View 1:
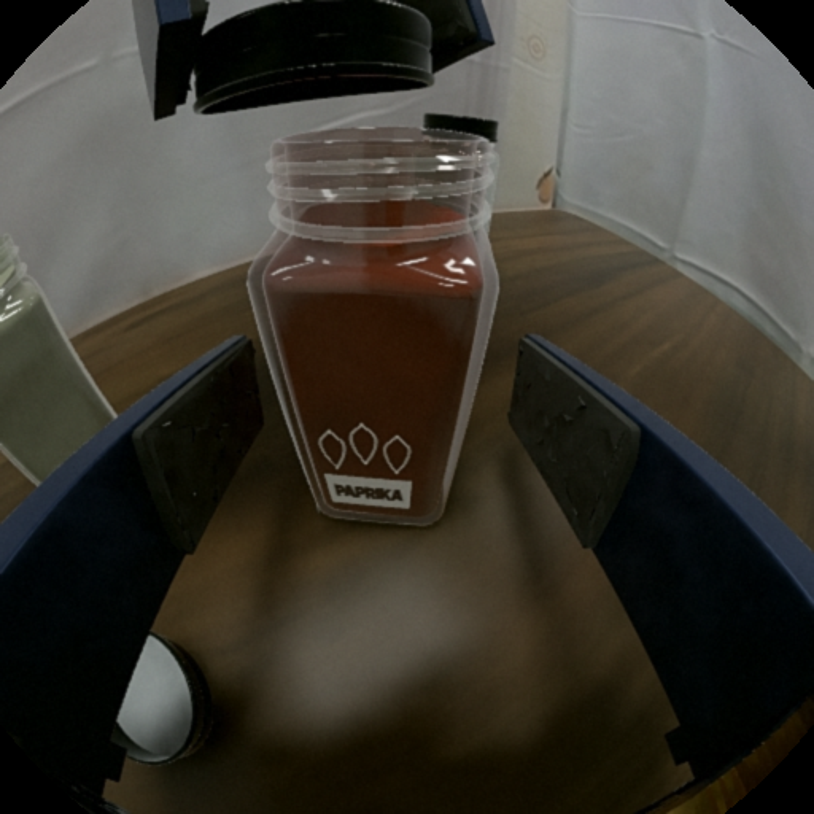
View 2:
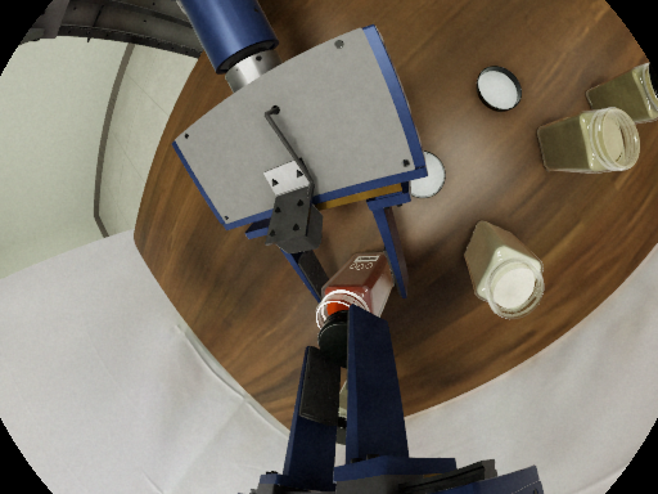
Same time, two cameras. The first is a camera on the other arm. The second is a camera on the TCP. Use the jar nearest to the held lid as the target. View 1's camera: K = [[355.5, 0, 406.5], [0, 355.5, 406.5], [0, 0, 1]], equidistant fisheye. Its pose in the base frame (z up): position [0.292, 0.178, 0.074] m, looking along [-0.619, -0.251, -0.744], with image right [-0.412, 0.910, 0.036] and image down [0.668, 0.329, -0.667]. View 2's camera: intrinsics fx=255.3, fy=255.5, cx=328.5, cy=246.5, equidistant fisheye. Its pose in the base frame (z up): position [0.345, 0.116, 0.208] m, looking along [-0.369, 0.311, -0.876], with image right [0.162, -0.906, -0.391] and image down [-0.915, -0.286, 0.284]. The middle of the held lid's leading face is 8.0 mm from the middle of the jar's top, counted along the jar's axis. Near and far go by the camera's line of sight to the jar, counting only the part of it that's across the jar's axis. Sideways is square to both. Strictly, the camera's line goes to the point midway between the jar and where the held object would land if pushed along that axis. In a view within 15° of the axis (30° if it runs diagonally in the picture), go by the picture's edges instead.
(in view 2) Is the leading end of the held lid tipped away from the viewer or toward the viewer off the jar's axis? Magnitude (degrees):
0°
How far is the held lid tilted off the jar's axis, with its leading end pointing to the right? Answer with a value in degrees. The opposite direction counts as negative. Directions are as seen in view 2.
-3
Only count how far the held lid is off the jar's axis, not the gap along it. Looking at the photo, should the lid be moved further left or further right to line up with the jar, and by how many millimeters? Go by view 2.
Further left, 12.7 mm
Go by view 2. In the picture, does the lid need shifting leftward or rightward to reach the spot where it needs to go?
It needs shifting leftward.
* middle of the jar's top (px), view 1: (380, 131)
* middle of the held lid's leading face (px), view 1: (313, 92)
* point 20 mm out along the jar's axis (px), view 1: (383, 21)
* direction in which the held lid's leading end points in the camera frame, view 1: [0.00, 0.69, 0.72]
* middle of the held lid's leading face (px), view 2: (352, 335)
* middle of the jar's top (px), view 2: (338, 322)
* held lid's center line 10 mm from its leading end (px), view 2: (348, 345)
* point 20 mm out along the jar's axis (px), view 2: (327, 339)
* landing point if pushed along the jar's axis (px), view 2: (356, 329)
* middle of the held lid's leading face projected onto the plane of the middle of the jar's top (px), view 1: (315, 132)
